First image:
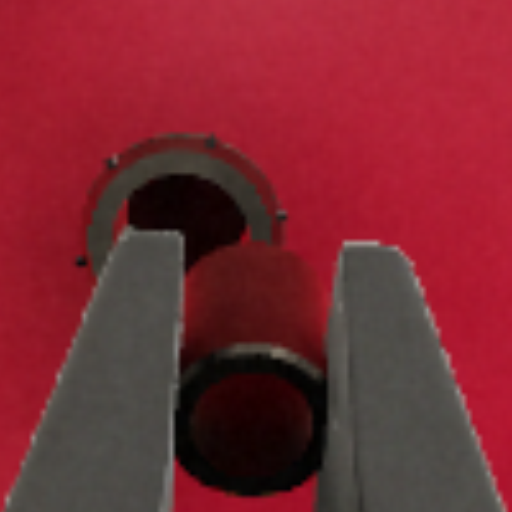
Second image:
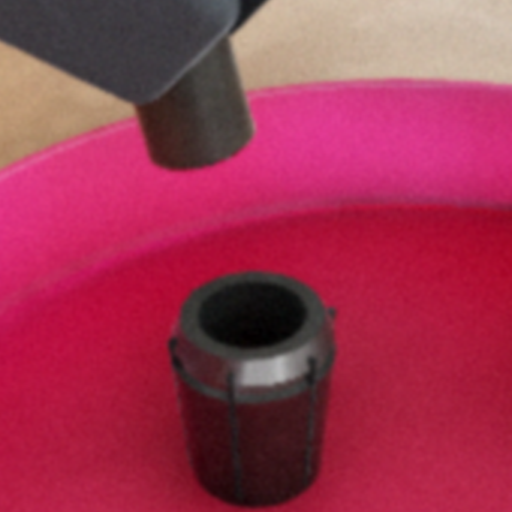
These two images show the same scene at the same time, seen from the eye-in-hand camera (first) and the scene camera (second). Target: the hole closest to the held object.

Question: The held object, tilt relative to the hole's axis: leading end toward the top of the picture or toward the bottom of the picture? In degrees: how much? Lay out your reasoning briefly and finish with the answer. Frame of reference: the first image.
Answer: Leading end at [252, 310]
10 mm back along its center line: [252, 384]
If it were straight, that would be at [253, 341]
The difference has a component of 44.1 px toward the bottom of the picture
At about 17.3 px/mm, that's 44.1 / 17.3 = 2.5 mm
Its rear end leans asin(2.5 / 10) = 14° that way, so its leading end points toward the top of the picture
Answer: 14° up
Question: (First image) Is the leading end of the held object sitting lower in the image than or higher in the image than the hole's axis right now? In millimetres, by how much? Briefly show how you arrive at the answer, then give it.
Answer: Leading end at [252, 310], hole at [180, 242]
Gap along the axis ≈ 20.9 mm
Pushed straight in, it lands at [249, 262]
Its miss has a component of 19.7 px toward the bottom of the picture
Scale that way ≈ 13.4 px/mm
Offset = 19.7 / 13.4 = 1.5 mm
Answer: 1.5 mm lower
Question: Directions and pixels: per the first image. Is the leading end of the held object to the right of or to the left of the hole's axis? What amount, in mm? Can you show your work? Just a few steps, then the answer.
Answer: Leading end at [252, 310], hole at [180, 242]
Gap along the axis ≈ 20.9 mm
Pushed straight in, it lands at [249, 262]
Its miss has a component of 69.4 px to the right
Scale that way ≈ 13.57 px/mm
Offset = 69.4 / 13.57 = 5.1 mm
Answer: 5.1 mm right
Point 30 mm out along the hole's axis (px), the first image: [162, 312]
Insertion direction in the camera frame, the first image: [0.01, -0.01, 1.00]
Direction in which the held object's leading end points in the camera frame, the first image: [0.01, -0.26, 0.97]
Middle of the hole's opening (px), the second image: [252, 314]
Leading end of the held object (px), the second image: [203, 146]
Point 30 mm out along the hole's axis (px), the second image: [242, 31]
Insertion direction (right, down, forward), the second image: [0.02, 0.90, 0.44]
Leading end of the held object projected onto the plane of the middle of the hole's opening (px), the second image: [211, 341]
